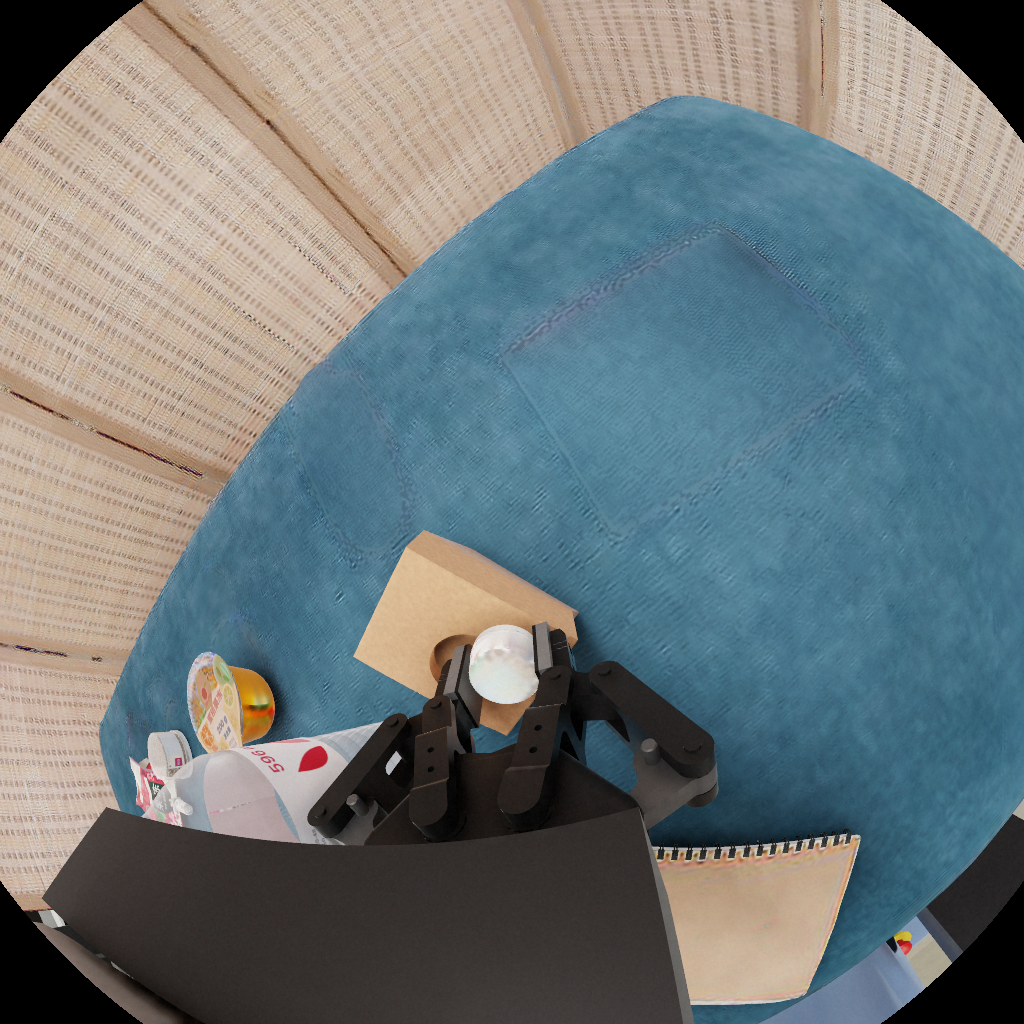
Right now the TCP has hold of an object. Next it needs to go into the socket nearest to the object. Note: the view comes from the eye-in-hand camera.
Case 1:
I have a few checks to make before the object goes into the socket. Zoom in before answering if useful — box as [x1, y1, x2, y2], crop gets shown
[350, 500, 650, 800]
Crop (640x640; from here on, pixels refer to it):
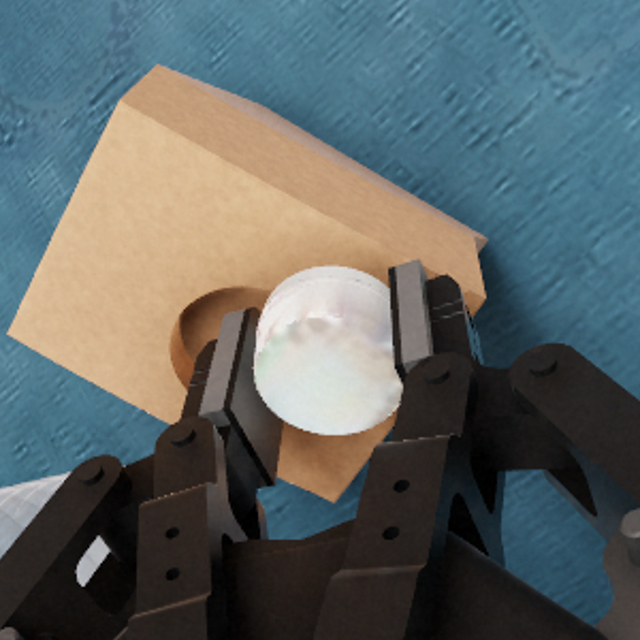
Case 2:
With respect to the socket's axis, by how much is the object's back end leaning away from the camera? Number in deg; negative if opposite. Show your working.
If it were straight, the object would be seen about 30° from end-on
It's seen about 32° from end-on
Its back end leans 32 - 30 = 2° away from the camera, so its leading end points towards the camera
Final answer: 2
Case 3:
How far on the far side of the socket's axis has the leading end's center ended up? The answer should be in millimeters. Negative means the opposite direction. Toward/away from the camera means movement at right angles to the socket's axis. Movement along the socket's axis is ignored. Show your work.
Leading end at (334, 327), socket at (249, 357)
Gap along the axis ≈ 8.9 mm
Pushed straight in, it lands at (336, 308)
Its miss has a component of 65.8 px towards the camera
Scale that way ≈ 3.7 px/mm
Offset = 65.8 / 3.7 = 17.8 mm
Final answer: -17.8
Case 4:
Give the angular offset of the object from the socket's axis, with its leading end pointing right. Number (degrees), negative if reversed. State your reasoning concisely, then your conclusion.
Leading end at (334, 327)
10 mm back along its center line: (332, 352)
If it were straight, that would be at (331, 351)
The difference has a component of 1.4 px right
At about 4.84 px/mm, that's 1.4 / 4.84 = 0.3 mm
Its back end leans asin(0.3 / 10) = 2° that way, so its leading end points left
Final answer: -2
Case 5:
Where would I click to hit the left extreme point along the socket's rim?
(169, 339)
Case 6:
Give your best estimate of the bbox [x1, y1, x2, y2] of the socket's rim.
[170, 286, 331, 422]
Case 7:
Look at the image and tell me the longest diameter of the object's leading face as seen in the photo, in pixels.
145 px
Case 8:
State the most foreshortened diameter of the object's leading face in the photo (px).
119 px
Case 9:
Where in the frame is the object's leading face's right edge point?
(405, 339)
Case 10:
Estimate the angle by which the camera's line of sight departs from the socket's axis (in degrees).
33°
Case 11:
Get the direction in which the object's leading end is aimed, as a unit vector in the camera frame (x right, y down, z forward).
[0.03, -0.24, 0.97]
